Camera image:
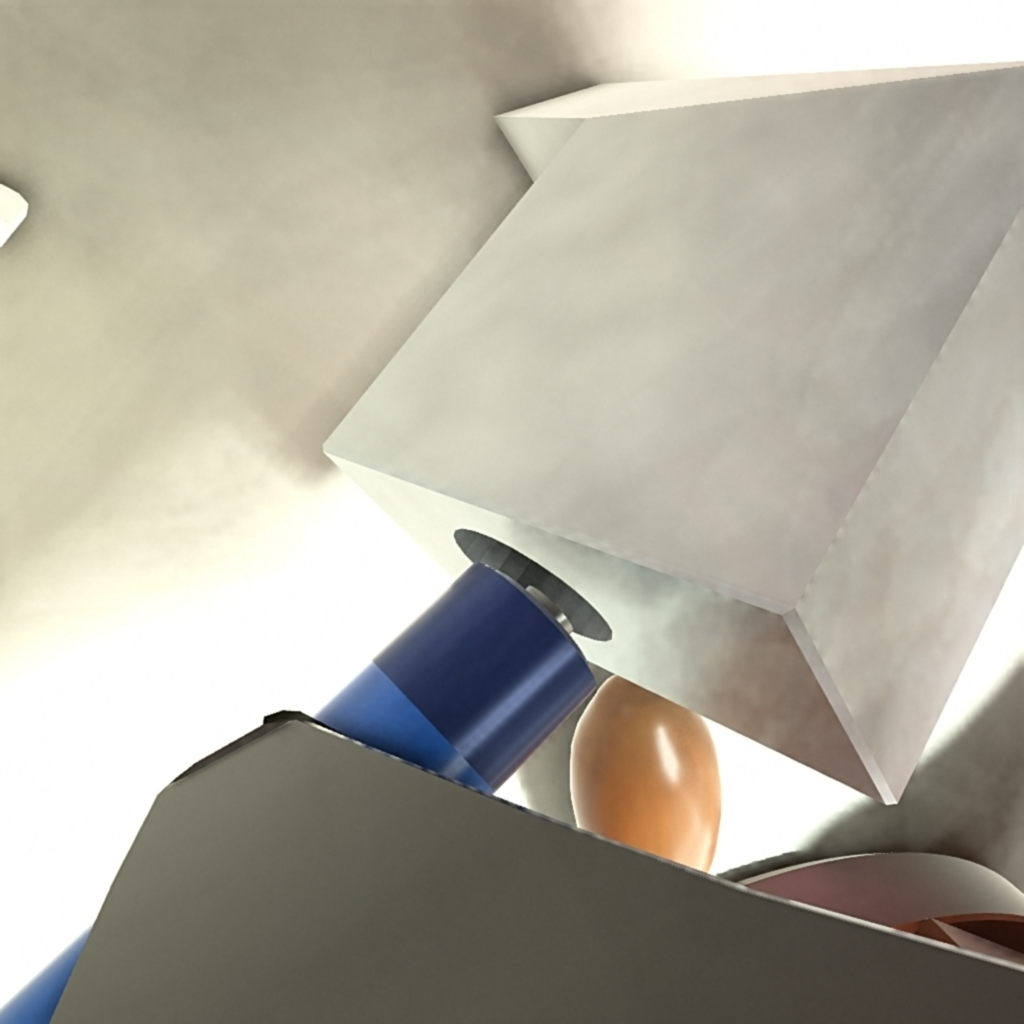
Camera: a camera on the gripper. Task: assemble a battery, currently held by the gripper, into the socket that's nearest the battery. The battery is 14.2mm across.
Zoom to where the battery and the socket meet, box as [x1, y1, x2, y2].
[260, 340, 820, 900]
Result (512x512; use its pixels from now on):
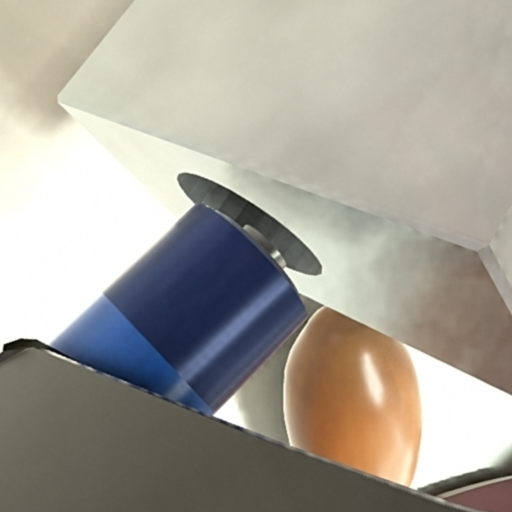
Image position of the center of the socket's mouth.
(248, 225)
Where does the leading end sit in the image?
(265, 245)
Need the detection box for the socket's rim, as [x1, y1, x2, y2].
[176, 172, 322, 275]
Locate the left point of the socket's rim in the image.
(176, 176)
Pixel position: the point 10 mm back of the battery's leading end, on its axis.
(185, 324)
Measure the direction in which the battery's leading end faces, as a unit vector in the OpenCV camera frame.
[0.71, -0.66, 0.24]
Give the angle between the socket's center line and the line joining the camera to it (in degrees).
77.5 deg
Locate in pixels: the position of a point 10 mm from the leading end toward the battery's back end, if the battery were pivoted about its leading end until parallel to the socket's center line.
(202, 340)
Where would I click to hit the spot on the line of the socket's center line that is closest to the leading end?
(233, 246)
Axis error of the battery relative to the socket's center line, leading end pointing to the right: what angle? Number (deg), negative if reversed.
11.5
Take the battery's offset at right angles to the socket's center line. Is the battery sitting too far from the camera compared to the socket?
No
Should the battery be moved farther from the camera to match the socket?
Yes
